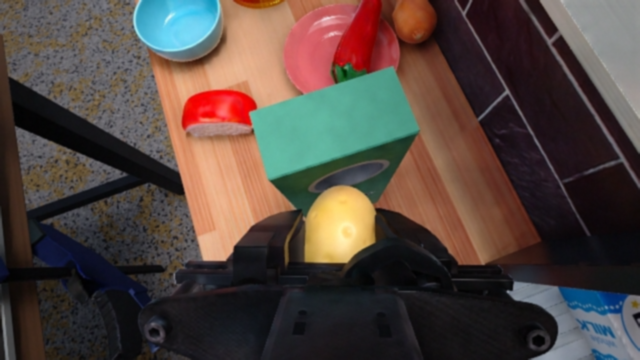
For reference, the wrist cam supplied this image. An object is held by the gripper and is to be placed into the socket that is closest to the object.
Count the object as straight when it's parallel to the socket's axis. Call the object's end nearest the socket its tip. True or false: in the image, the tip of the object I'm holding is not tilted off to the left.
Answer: True
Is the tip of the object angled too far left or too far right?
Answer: Too far right
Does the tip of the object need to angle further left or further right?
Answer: Further left
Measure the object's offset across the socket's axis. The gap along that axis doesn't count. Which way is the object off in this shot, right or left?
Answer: It's off to the left.
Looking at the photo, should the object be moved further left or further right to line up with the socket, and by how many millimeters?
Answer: Further right, 3 mm
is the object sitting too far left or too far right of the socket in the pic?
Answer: too far left
